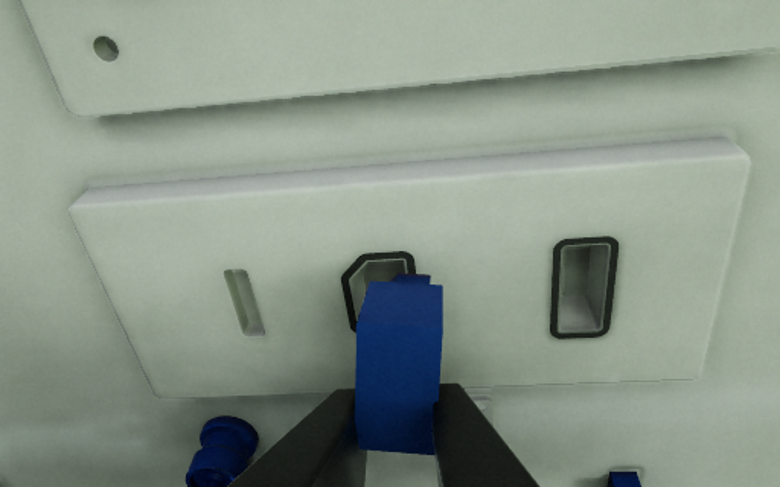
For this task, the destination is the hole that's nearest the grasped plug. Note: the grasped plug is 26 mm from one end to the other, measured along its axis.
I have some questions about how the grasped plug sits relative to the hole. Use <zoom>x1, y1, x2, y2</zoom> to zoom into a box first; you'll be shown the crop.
<zoom>230, 190, 510, 470</zoom>
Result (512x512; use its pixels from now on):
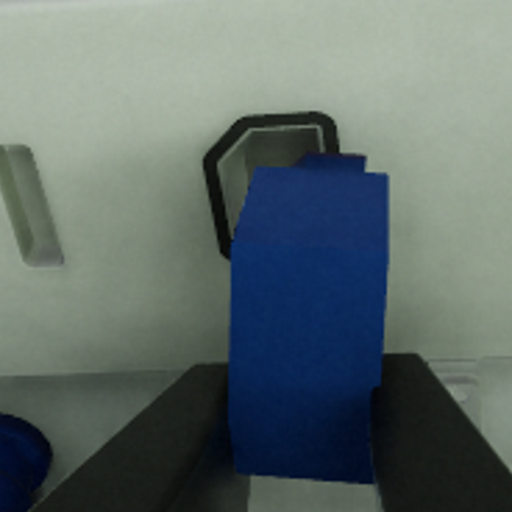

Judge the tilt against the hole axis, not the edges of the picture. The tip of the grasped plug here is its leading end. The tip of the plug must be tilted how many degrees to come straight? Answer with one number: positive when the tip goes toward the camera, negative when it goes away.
+15°

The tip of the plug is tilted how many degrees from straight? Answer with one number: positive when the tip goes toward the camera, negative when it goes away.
-15°

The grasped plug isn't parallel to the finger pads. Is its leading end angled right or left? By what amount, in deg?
0°

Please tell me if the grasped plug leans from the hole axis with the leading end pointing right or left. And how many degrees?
right, 2°

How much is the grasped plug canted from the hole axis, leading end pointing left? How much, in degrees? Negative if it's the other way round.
-2
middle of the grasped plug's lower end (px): (323, 227)
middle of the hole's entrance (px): (280, 206)
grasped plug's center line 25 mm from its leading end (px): (305, 359)
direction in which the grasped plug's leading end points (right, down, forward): [0.08, -0.30, 0.95]
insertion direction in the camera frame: [0.06, -0.54, 0.84]
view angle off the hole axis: 39°
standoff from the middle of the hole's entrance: 2.6 mm
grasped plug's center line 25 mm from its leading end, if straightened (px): (312, 422)
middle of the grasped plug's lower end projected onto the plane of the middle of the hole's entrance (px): (324, 212)
